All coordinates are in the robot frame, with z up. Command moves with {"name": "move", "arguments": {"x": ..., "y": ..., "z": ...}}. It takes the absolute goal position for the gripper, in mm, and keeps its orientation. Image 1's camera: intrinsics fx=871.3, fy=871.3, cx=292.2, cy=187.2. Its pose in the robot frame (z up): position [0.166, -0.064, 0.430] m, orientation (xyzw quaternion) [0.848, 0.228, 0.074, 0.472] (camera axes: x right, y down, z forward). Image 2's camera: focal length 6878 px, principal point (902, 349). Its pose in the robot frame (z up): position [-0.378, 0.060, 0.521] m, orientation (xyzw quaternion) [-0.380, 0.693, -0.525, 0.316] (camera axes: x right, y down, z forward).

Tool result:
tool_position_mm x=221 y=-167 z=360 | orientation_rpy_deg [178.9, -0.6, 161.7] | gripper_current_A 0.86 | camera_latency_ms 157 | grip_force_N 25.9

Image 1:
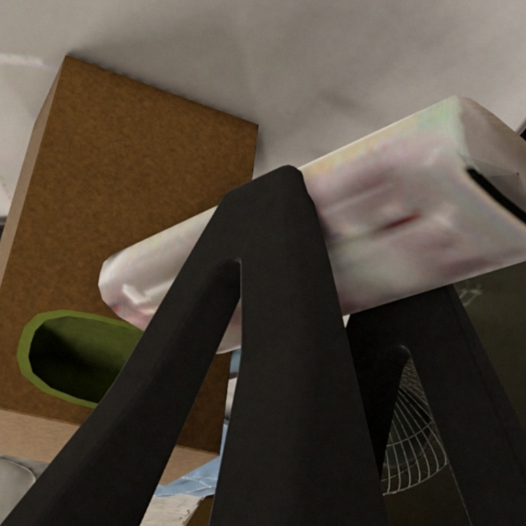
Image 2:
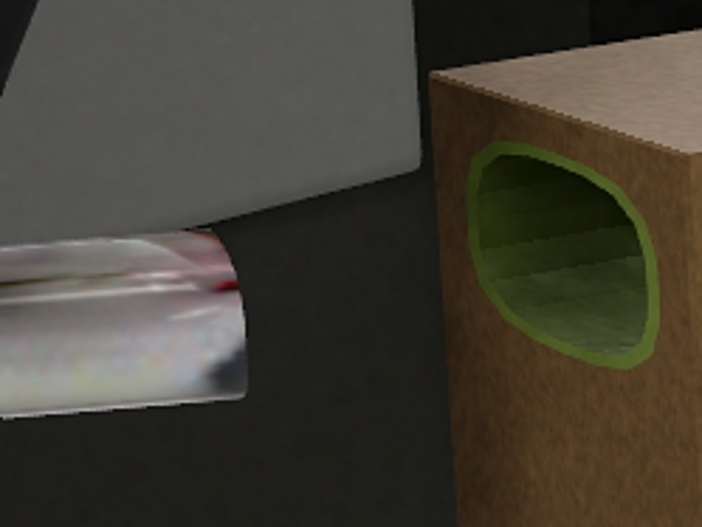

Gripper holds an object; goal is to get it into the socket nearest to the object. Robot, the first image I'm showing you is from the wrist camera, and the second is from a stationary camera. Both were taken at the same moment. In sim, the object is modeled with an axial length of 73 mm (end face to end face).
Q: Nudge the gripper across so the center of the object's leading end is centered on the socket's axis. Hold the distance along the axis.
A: {"name": "move", "arguments": {"x": 221, "y": -167, "z": 360}}
